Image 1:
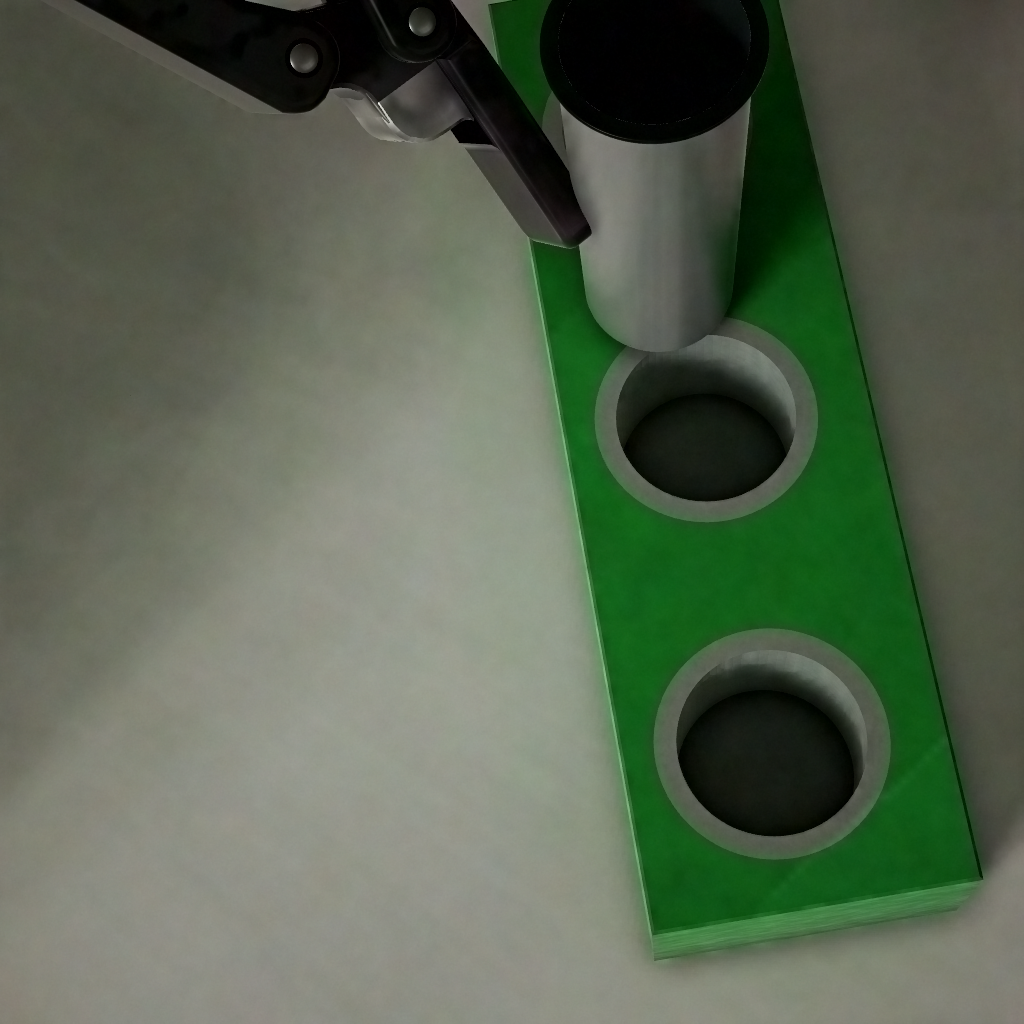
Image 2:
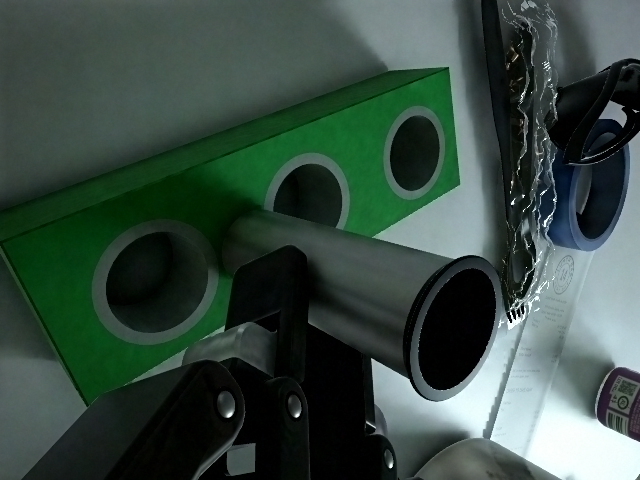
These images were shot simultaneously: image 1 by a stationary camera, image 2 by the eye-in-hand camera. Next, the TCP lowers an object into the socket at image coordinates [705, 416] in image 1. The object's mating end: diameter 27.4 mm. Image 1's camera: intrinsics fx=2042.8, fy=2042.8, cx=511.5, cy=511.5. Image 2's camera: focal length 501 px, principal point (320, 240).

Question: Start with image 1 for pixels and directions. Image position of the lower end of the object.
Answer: (658, 285)
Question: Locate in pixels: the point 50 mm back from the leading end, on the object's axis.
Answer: (655, 149)
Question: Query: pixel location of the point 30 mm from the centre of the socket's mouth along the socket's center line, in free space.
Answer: (708, 348)
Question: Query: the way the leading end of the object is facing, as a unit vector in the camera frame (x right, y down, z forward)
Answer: [0.08, 0.32, 0.94]
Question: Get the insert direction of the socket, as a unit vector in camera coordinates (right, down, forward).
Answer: [0.08, 0.33, 0.94]
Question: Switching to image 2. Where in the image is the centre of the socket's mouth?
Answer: (309, 207)
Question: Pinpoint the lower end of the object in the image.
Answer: (256, 247)
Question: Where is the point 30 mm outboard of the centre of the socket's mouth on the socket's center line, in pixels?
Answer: (367, 222)
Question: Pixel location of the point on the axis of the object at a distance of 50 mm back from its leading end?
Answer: (358, 289)
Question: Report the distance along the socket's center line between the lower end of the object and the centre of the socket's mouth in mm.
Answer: 1.5 mm
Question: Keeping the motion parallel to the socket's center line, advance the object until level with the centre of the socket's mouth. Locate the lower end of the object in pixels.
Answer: (253, 246)
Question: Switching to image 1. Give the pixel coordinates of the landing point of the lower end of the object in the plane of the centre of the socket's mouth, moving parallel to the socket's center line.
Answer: (658, 289)
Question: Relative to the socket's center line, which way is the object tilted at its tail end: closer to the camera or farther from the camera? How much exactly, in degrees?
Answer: 0°
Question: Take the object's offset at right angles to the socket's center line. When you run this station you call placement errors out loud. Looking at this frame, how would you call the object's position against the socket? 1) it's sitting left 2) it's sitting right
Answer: 1
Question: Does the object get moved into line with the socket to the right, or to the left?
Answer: right
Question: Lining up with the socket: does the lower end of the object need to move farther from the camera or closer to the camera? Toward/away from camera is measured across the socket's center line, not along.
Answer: Closer
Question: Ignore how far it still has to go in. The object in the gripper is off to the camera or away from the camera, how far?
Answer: Away from the camera, 24.9 mm.
